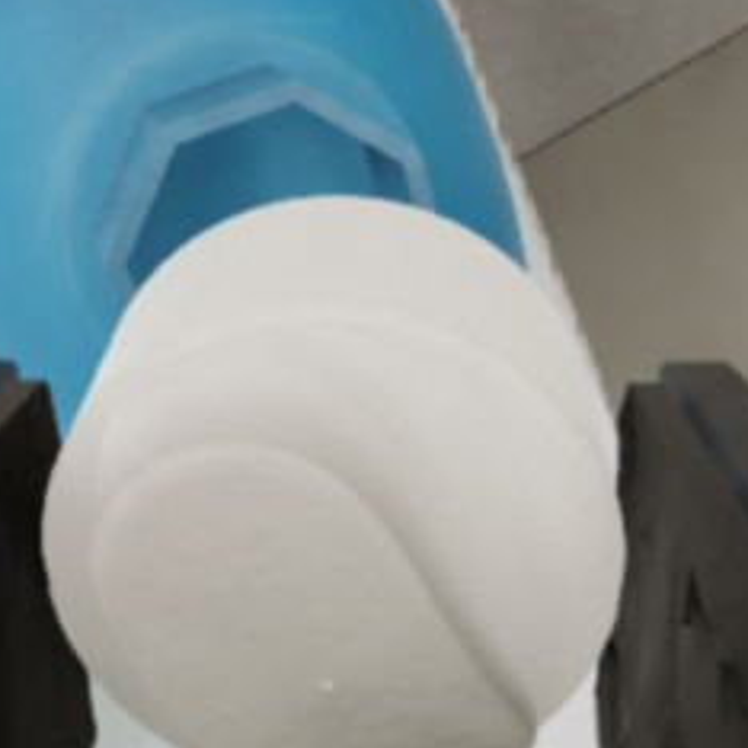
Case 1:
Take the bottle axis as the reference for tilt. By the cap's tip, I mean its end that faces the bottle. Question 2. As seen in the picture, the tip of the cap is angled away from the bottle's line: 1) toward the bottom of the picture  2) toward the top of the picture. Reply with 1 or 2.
2
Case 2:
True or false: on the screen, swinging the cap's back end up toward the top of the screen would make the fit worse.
False
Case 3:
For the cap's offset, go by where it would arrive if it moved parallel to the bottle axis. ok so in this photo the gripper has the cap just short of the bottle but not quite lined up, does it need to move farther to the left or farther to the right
farther to the right
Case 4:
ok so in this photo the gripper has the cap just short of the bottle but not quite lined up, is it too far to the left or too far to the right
too far to the left
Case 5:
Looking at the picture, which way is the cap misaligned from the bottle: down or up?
Down
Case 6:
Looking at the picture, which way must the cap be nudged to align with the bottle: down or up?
Up
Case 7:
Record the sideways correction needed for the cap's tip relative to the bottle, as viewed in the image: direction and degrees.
Left, 16°
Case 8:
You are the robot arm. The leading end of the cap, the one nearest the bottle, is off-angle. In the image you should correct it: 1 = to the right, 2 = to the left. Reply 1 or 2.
2
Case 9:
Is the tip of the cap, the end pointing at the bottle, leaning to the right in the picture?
Yes
